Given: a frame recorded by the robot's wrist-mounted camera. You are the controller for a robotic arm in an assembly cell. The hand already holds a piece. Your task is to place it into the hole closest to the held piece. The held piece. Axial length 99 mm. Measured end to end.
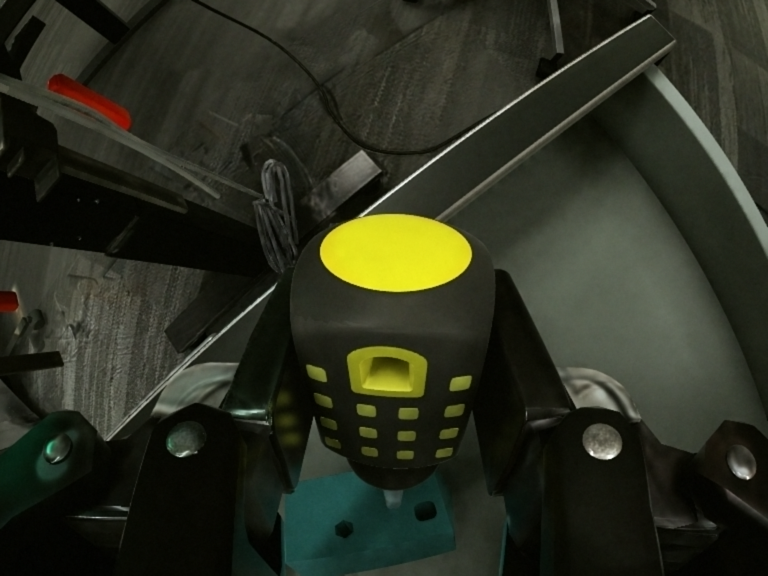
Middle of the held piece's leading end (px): x=392, y=505
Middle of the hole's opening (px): x=425, y=510
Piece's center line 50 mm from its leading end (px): x=393, y=428
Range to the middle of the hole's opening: 14.4 cm
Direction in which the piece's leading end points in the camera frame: [0.01, 0.80, 0.60]
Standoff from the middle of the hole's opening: 12.2 mm

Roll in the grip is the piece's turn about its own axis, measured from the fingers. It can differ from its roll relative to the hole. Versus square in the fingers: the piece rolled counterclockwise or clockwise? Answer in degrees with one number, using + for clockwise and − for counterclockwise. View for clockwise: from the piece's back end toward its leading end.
-5.1

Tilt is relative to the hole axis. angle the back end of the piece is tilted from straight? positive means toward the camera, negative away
+8.3°

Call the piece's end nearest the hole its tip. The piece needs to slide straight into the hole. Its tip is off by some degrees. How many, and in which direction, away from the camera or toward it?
8.3 degrees, away from the camera.
